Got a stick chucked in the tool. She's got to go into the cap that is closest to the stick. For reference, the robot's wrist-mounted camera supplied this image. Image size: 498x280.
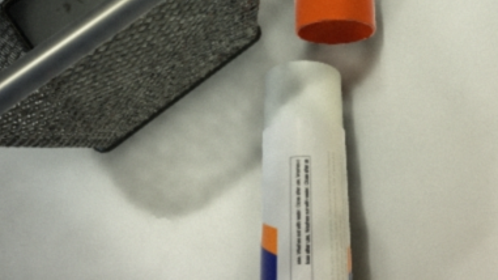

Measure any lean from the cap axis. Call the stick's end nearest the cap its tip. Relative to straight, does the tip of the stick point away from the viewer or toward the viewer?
away
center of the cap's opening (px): (335, 32)
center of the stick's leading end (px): (303, 78)
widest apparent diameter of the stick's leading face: 75 px
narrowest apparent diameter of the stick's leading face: 34 px
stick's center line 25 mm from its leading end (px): (304, 151)
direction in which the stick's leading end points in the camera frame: [-0.04, -0.87, 0.49]
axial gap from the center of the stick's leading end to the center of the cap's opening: 16 mm
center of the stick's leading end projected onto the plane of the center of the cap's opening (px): (302, 32)
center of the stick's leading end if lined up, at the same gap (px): (337, 78)
